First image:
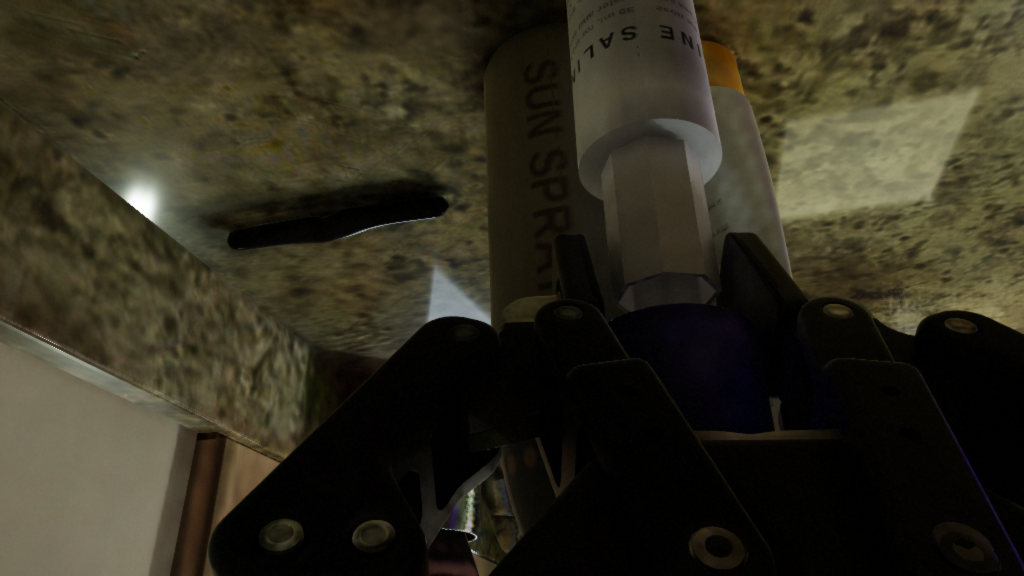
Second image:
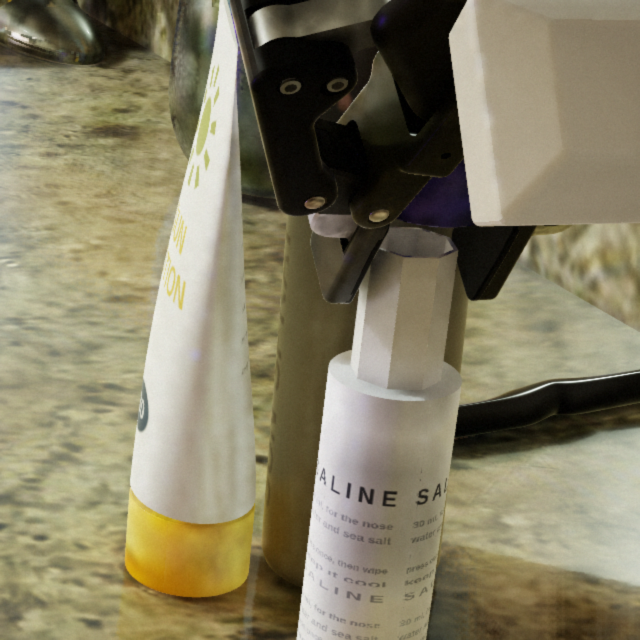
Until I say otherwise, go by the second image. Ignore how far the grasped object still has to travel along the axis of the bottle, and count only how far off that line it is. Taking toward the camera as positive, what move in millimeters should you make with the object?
-1.2 mm
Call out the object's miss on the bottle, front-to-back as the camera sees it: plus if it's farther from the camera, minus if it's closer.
-1.2 mm
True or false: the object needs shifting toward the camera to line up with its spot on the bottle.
False
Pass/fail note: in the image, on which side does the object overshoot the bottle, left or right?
Right
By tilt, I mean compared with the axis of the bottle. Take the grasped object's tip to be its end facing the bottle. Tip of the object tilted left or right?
Left
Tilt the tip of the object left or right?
Right
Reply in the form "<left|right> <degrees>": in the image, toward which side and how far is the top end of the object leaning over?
right 3
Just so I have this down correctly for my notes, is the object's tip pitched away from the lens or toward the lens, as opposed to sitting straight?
Away
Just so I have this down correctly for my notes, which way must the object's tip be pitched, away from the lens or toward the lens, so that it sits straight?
Toward
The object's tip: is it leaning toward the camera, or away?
away
